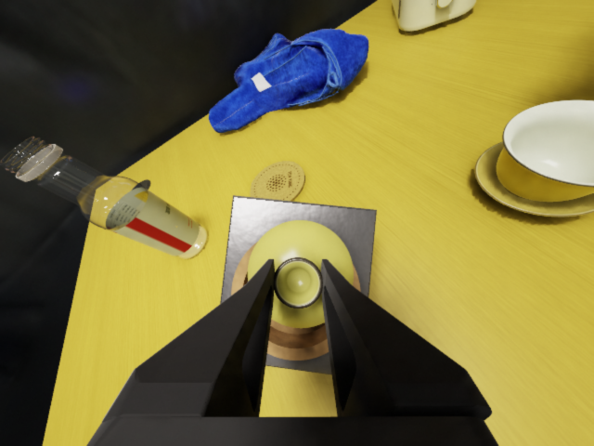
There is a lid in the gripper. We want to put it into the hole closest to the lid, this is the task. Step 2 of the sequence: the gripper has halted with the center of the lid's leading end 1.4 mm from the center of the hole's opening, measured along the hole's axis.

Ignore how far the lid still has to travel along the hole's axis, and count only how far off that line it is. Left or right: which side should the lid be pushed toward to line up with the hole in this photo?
left

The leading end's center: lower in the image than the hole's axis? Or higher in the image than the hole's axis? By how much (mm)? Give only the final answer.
Higher, 15.7 mm

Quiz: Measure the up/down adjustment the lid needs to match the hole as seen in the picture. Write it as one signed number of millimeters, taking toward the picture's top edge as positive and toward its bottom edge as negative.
-15.7 mm

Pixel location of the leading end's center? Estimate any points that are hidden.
(299, 272)

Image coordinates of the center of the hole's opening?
(295, 293)

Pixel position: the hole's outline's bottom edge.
(295, 348)

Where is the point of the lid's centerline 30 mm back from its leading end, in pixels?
(298, 281)

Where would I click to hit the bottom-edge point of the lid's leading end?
(299, 327)

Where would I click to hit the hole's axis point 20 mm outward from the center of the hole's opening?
(293, 304)

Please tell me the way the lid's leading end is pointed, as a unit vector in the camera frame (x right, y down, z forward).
[0.05, 0.07, 1.00]

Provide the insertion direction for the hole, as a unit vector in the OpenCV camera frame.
[0.04, 0.04, 1.00]
